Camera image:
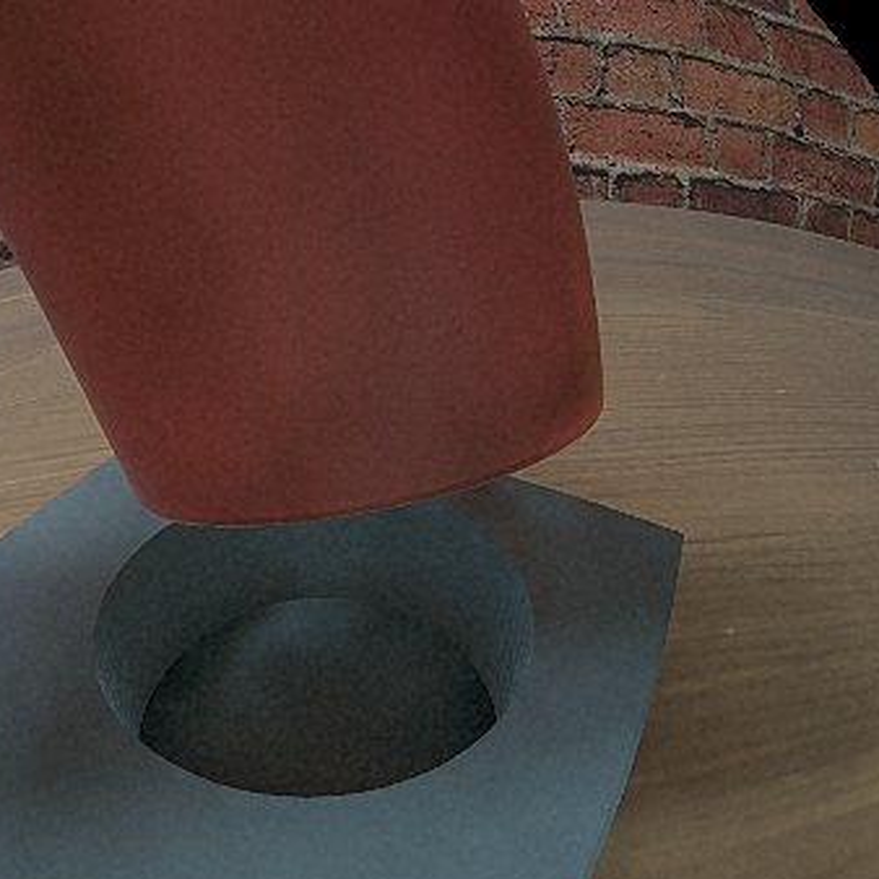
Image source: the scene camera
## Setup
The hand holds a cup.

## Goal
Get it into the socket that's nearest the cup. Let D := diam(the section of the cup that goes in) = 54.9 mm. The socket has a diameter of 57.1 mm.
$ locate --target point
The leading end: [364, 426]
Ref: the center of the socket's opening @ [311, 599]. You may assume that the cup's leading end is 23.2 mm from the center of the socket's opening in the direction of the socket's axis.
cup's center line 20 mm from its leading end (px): [308, 241]
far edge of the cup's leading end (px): [358, 383]
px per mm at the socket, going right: 7.8
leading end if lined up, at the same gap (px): [294, 435]
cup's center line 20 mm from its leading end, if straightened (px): [344, 239]
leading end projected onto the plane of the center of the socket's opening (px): [369, 592]

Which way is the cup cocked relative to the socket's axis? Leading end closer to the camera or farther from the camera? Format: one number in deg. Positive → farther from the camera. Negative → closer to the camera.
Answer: -13.7

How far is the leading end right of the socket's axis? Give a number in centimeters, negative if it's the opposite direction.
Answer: +0.75

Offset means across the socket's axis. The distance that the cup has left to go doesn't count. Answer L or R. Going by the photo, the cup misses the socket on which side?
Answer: R

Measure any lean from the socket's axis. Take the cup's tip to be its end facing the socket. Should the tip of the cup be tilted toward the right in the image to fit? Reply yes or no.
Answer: no

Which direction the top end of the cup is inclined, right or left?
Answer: It is inclined to the left.
